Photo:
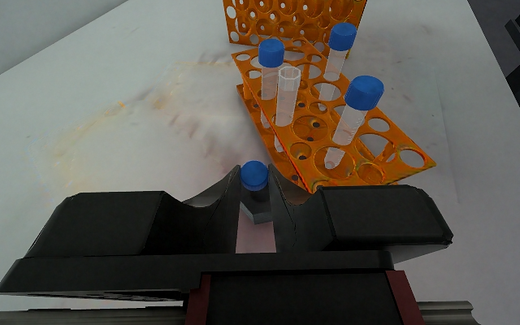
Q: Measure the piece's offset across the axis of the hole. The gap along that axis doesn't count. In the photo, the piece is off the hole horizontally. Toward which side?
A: The left side
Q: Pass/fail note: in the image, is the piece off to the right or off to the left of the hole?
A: Off to the left
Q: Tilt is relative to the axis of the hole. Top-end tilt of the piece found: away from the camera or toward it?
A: The top end is tilted 13.3° toward the camera.
